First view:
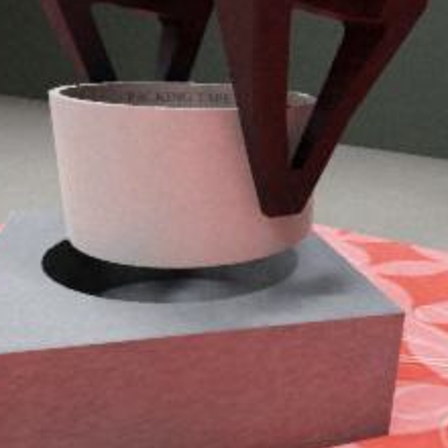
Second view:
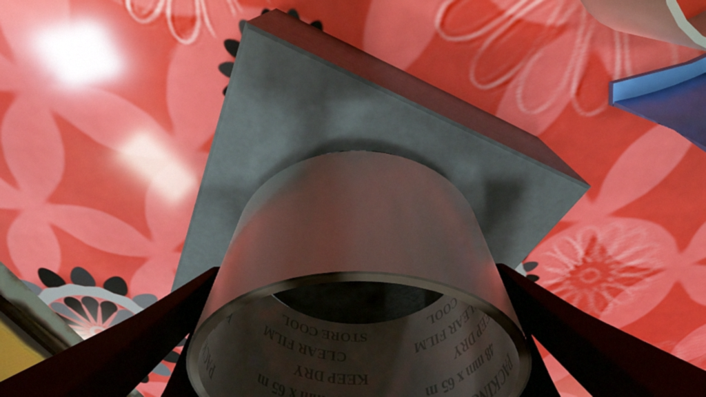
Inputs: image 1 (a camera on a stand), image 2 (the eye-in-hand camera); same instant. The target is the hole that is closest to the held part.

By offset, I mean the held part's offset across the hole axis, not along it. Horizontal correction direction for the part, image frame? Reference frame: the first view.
left
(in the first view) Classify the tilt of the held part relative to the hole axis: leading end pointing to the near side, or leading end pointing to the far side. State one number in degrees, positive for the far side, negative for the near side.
+3
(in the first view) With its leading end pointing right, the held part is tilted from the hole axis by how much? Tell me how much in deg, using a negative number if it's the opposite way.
+4
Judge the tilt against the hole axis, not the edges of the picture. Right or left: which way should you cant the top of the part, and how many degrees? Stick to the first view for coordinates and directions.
Right, 4 degrees
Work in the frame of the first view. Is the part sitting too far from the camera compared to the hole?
Yes
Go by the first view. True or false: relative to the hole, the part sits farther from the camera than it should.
True
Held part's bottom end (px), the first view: x=198, y=221
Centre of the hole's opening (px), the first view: x=180, y=253
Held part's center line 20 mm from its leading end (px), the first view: x=195, y=167
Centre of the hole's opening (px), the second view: x=357, y=251
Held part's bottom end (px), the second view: x=357, y=256
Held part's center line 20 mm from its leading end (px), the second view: x=357, y=303
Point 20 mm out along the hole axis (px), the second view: x=357, y=290
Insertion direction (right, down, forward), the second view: [0.01, -0.52, 0.85]
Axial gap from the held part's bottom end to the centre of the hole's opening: 10.9 mm
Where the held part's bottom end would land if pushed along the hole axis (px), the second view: x=357, y=237
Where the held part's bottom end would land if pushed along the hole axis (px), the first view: x=197, y=250
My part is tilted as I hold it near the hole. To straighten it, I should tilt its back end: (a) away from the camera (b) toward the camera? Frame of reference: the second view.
b
